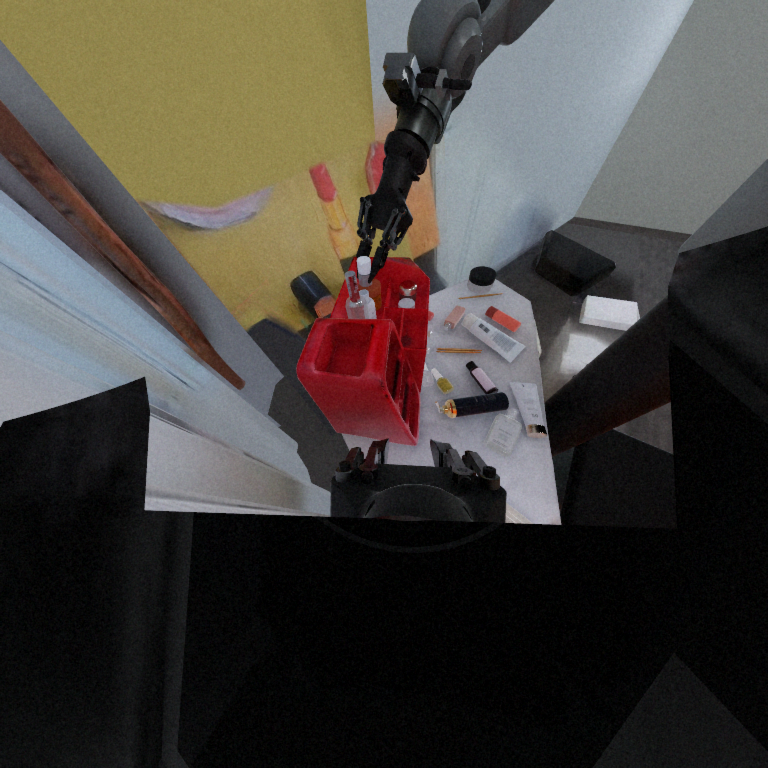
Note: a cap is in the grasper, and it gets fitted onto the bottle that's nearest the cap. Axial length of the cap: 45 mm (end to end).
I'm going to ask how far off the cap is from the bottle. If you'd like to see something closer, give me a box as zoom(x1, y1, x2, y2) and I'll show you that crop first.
zoom(310, 220, 410, 320)
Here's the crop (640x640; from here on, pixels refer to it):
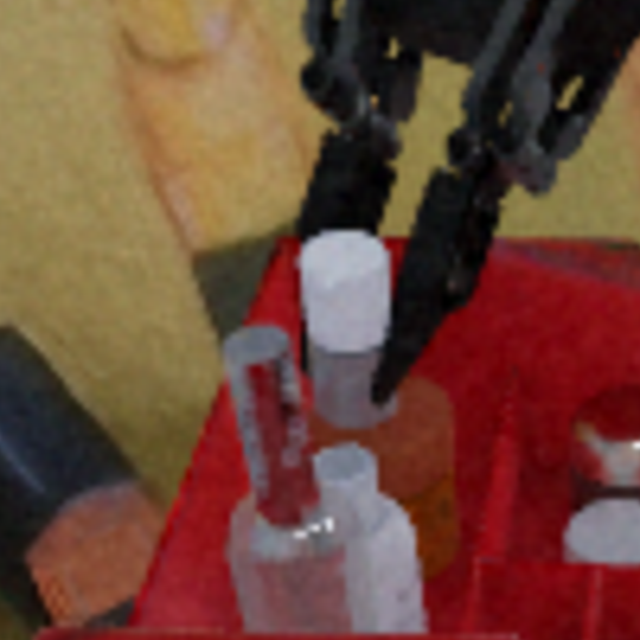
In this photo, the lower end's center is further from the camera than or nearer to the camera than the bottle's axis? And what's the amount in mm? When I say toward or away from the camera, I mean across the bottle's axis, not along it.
Unclear from this view: somewhere between 2.0 mm further and 16.0 mm further. A closer look or another angle would help.
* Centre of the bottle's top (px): (341, 464)
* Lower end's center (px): (357, 404)
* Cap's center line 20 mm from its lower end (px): (351, 340)
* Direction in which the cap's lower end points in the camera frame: [0.01, 0.53, 0.85]
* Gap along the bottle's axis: 15.6 mm
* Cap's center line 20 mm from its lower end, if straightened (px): (347, 339)
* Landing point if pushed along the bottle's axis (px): (364, 451)
